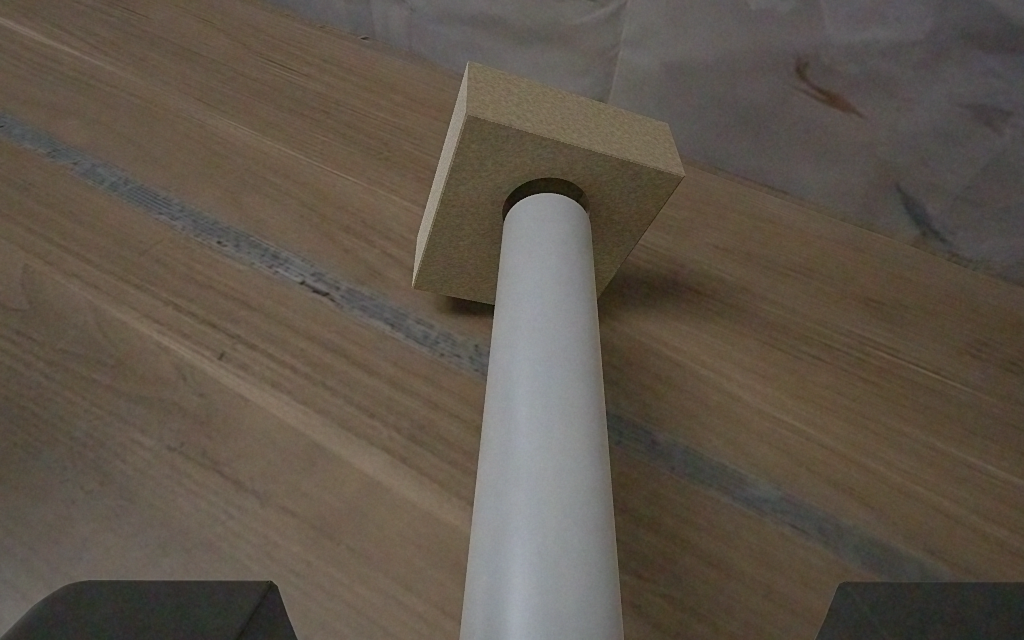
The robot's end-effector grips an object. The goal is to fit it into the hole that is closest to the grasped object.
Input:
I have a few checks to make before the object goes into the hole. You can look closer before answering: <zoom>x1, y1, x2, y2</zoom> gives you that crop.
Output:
<zoom>220, 40, 720, 540</zoom>
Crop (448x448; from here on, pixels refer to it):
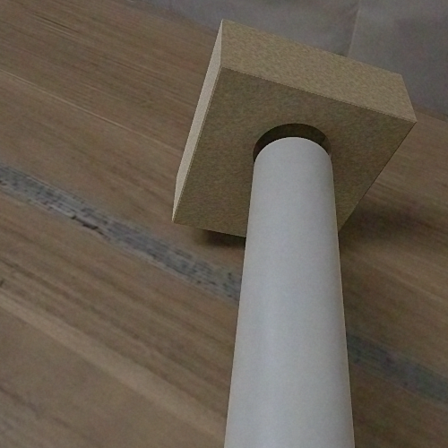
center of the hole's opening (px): [292, 155]
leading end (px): [292, 169]
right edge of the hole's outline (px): [331, 151]
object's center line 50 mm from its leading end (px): [292, 233]
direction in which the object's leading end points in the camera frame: [0.05, -0.71, 0.71]
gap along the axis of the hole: 11.3 mm
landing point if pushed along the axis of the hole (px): [291, 154]
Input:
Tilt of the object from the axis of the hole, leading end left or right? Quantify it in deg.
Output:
right, 3.5°
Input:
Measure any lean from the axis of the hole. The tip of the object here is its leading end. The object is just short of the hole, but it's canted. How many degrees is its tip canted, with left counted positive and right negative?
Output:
-3.5°
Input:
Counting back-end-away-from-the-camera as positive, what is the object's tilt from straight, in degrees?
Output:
-7.6 degrees
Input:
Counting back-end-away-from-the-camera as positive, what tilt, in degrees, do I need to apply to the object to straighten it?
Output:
7.6 degrees
